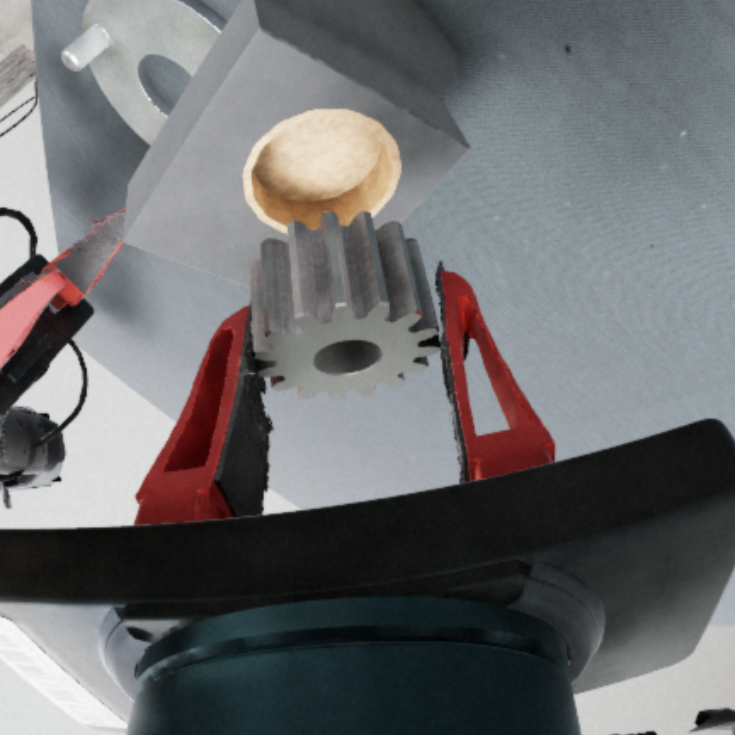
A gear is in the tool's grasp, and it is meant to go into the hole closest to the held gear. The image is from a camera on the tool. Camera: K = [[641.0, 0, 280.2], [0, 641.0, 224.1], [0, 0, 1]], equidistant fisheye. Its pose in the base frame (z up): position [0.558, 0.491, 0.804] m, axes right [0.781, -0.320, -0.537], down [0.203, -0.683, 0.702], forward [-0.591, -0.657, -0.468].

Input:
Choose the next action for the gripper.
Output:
Tilt the gear's back end 5 deg to the right and 5 deg toward the viewer, pivoting on its leading end. Shift the gear 3.0 mm to the right and 7.8 mm away from the viewer. Then slide it straight in.
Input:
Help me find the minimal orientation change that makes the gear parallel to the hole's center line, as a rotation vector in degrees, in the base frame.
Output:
[-3, 5, 3]
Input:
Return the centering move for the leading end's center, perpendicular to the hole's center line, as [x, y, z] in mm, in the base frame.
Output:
[1.7, -8.0, -1.5]
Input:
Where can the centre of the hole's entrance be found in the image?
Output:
[323, 177]
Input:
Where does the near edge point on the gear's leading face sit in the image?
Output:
[319, 211]
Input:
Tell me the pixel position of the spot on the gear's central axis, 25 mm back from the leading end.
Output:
[347, 356]
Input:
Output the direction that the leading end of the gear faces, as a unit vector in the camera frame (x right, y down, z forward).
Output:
[-0.05, -0.74, 0.67]
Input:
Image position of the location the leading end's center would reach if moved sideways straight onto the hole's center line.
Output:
[352, 285]
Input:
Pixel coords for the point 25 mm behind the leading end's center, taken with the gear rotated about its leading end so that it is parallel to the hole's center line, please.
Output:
[355, 349]
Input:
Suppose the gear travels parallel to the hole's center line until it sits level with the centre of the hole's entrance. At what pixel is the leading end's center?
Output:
[308, 160]
